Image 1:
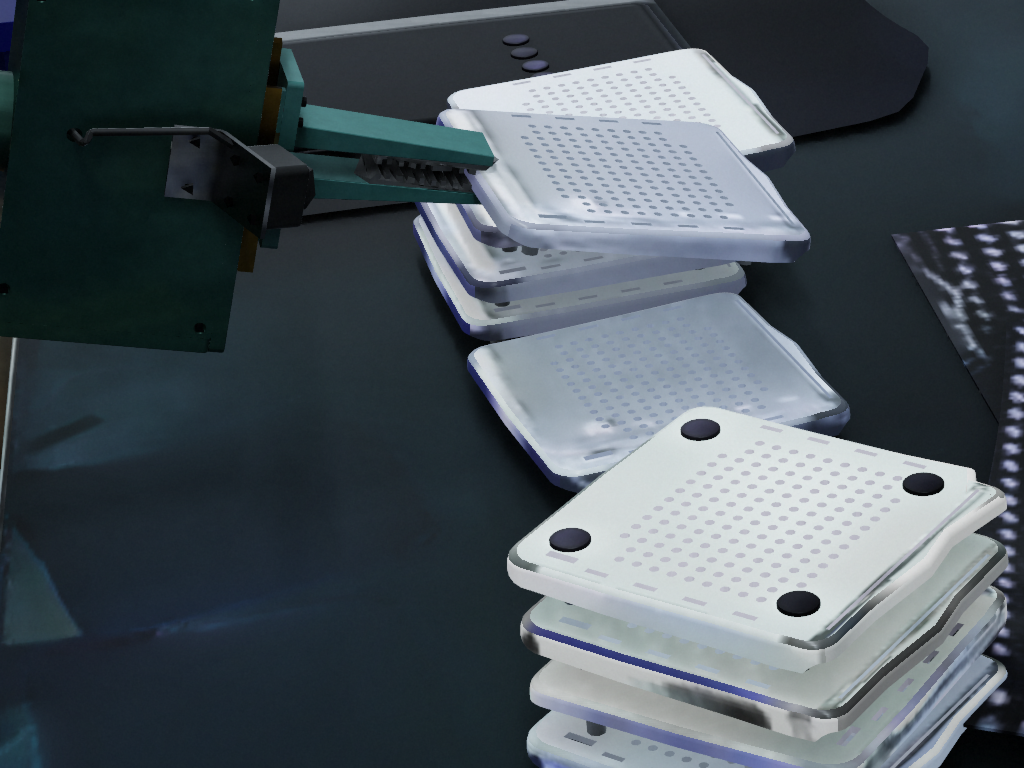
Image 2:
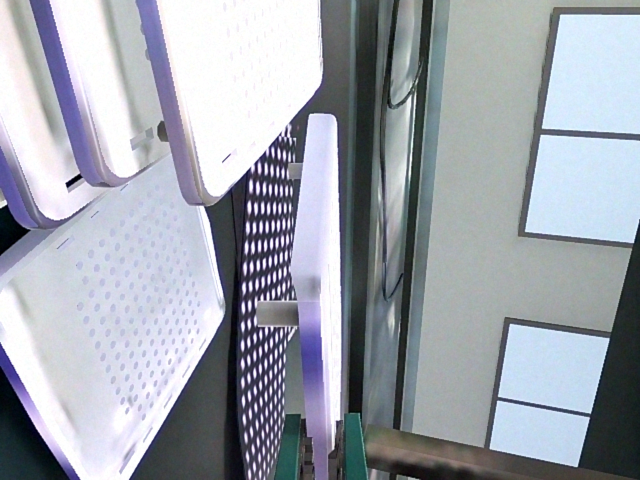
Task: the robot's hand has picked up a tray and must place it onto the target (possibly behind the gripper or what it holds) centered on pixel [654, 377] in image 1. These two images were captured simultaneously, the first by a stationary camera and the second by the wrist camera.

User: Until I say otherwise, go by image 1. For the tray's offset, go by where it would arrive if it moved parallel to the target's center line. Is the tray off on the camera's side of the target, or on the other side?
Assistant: the other side
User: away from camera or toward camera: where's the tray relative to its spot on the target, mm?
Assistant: away from camera, 10 mm
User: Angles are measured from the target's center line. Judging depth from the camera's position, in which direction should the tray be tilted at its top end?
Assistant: Toward the camera's position
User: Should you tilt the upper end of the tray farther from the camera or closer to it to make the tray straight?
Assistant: closer
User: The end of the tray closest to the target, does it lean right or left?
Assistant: It leans left.
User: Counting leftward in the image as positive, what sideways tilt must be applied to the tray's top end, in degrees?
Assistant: 14°
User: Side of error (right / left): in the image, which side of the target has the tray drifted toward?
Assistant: Left
